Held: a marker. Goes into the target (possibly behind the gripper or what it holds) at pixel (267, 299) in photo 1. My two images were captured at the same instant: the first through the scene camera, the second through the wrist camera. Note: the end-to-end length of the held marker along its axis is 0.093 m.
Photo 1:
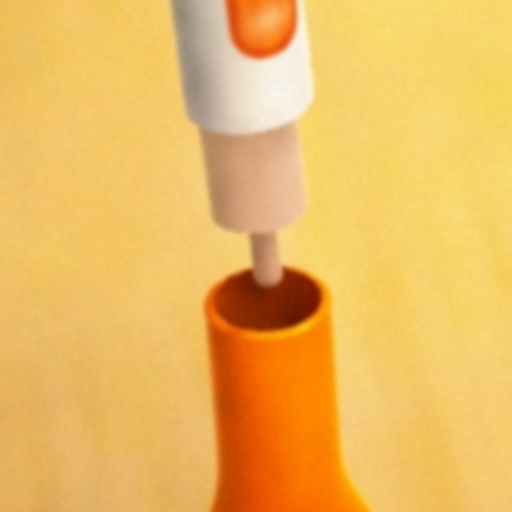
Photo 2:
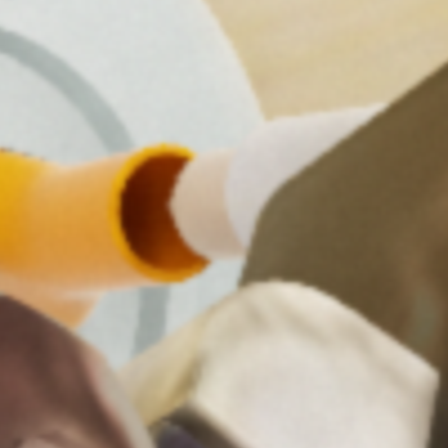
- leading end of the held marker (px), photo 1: [269, 284]
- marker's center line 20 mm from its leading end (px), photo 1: [240, 71]
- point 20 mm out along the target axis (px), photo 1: [251, 92]
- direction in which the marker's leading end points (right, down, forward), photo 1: [0.11, 0.85, 0.52]
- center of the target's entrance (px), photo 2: [170, 212]
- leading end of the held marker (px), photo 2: [177, 207]
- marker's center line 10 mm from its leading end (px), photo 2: [237, 203]
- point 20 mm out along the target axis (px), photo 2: [305, 187]
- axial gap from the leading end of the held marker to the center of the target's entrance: 1.4 mm
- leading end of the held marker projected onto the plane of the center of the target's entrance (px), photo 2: [168, 208]
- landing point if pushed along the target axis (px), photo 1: [270, 298]

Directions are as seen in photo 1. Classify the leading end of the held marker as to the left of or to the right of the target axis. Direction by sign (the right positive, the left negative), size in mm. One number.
+0.3

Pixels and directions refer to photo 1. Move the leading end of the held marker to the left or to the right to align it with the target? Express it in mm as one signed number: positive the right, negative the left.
-0.3

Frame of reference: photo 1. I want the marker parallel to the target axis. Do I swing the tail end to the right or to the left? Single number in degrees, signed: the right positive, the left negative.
+3.1

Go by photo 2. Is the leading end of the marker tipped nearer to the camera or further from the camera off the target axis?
further

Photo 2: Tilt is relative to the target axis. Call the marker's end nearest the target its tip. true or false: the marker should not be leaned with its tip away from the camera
true

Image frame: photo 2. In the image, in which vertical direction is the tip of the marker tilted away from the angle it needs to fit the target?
Up

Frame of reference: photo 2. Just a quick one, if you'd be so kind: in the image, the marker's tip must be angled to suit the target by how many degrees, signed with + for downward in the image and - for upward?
+3.2°
